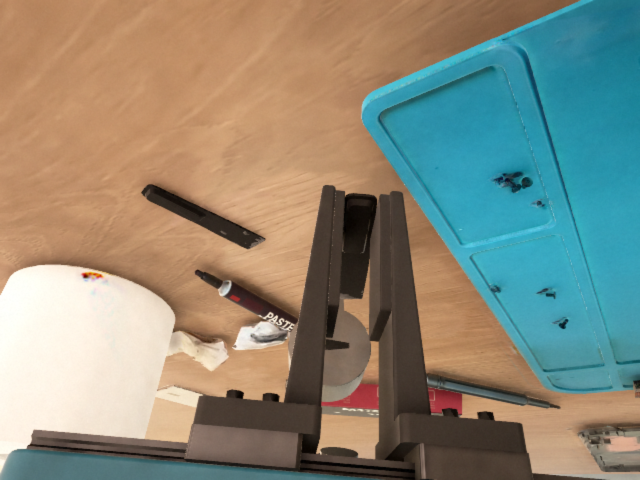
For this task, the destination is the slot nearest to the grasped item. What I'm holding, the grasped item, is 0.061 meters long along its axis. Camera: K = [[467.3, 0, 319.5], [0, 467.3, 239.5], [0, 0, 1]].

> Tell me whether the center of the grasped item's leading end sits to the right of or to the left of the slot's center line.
right

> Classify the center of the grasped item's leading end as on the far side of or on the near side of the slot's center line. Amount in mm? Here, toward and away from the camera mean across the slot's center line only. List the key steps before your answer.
Leading end at (343, 299), slot at (329, 344)
Gap along the axis ≈ 26.7 mm
Pushed straight in, it lands at (338, 325)
Its miss has a component of 20.8 px to the far side
Scale that way ≈ 2.05 px/mm
Offset = 20.8 / 2.05 = 10.1 mm
So: 10.1 mm to the far side

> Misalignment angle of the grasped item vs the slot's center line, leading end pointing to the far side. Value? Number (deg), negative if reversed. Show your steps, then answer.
If it were straight, the grasped item would be seen about 27° from end-on
It's seen about 32° from end-on
Its rear end leans 32 - 27 = 5° to the far side, so its leading end points to the near side
So: -5

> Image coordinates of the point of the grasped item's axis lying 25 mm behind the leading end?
(350, 263)

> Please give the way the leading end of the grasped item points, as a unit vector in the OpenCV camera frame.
[-0.06, 0.63, 0.78]

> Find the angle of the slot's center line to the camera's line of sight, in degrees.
22

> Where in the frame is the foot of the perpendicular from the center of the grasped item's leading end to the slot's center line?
(334, 320)

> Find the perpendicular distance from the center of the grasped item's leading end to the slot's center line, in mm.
10.4
